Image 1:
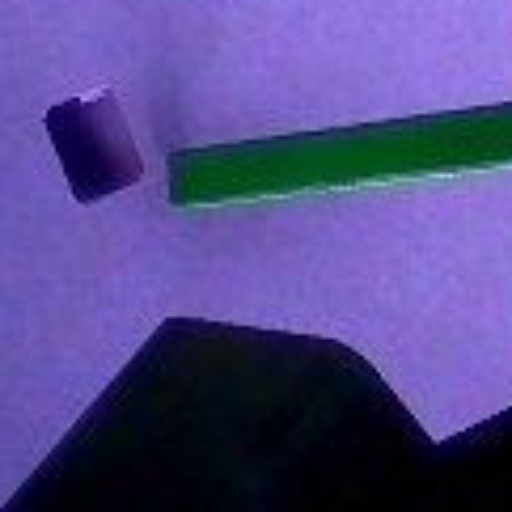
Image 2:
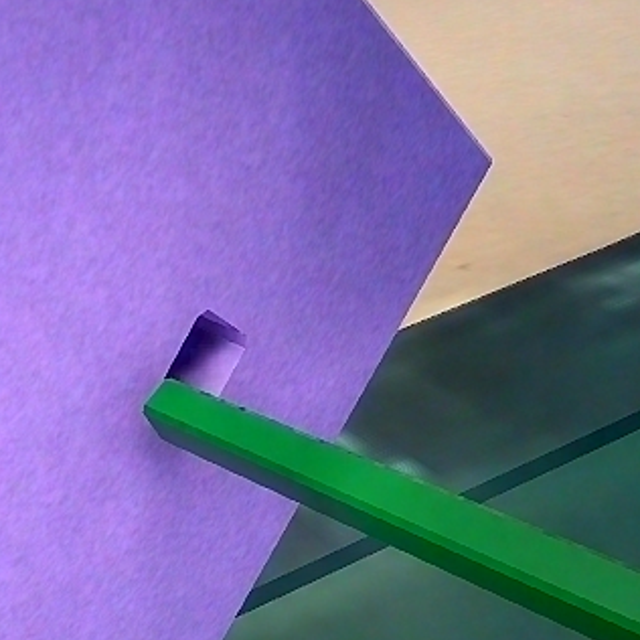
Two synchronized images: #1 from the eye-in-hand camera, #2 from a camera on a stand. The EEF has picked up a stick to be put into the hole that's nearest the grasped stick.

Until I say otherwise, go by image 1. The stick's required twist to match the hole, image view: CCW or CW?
CCW
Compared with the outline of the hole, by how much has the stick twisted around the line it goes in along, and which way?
Clockwise, 19°.
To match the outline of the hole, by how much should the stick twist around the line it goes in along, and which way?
Anticlockwise, 19°.
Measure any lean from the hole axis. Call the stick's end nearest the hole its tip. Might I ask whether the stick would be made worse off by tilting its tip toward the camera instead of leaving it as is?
No
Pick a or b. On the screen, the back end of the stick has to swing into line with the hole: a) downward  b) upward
b
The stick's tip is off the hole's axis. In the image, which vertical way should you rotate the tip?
Down
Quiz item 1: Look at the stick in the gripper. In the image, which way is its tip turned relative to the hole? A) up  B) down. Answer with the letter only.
A
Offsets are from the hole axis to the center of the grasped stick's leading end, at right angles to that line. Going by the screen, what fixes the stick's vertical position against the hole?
Bring it higher
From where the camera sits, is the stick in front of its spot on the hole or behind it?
behind
